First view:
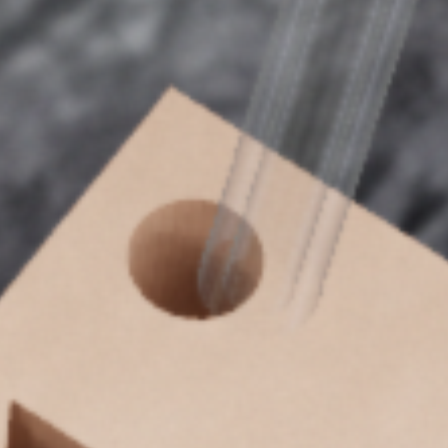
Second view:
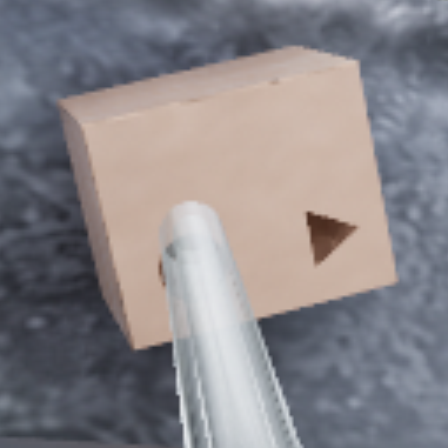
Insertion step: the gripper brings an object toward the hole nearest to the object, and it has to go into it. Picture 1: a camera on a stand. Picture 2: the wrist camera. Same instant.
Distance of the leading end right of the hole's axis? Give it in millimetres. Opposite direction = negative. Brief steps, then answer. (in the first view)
Leading end at x=258, y=286, hole at x=195, y=259
Gap along the axis ≈ 2.9 mm
Pushed straight in, it lands at x=255, y=302
Its miss has a component of 66.2 px right
Scale that way ≈ 12.15 px/mm
Offset = 66.2 / 12.15 = 5.4 mm
Answer: 5.4
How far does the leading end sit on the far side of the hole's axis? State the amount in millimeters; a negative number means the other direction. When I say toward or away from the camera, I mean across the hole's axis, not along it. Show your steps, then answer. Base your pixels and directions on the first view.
The first view: leading end at x=258, y=286, hole at x=195, y=259
The second view: leading end at x=191, y=233, hole at x=193, y=268
Let g be the gap along the axis, d the offset away from the first view's camera, and s the offset to the right in the first view
s ≈ 5.5 mm
In the first view it looks -1.4 mm out along the axis: 0.47 g + 0.88 d - 0.01 s = -1.4
In the second view it looks 3.4 mm across the axis (right is positive): -1.0 d + 0.05 s = 3.4
Solving: g = 3.0 mm, d = -3.1 mm
Answer: -3.1
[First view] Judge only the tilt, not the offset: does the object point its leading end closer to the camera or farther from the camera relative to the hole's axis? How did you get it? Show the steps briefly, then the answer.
If it were straight, the object would be seen about 28° from end-on
It's seen about 35° from end-on
Its tail end leans 35 - 28 = 7° farther from the camera, so its leading end points closer to the camera
Answer: Closer
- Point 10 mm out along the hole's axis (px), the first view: x=204, y=202
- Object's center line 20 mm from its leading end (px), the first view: x=300, y=152
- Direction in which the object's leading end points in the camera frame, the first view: [-0.15, 0.54, 0.83]
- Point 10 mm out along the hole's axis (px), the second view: x=205, y=281
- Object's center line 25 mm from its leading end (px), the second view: x=199, y=266
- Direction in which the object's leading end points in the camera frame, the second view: [-0.07, -0.22, 0.97]
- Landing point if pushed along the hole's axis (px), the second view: x=188, y=230
